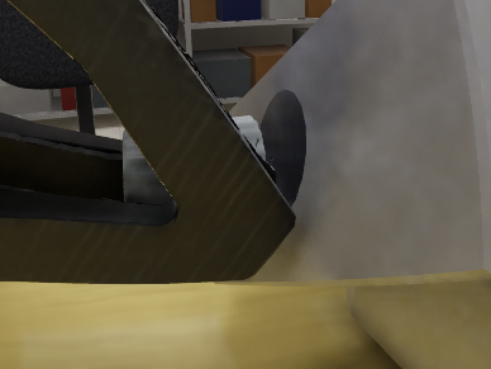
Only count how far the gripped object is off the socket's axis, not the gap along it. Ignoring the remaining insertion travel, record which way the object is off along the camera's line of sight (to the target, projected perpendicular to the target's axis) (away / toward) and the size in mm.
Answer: Toward, 2.4 mm

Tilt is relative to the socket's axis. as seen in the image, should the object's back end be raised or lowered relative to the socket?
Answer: it should be raised.

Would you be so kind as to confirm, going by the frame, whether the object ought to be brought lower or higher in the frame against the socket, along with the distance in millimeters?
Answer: Higher, 3.2 mm

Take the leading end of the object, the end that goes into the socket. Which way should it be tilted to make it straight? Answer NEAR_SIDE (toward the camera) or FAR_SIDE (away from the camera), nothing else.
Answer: FAR_SIDE

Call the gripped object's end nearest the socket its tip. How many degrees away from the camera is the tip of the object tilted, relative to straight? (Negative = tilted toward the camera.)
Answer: -7°

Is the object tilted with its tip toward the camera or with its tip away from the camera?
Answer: It's tilted 7° with its tip toward the camera.
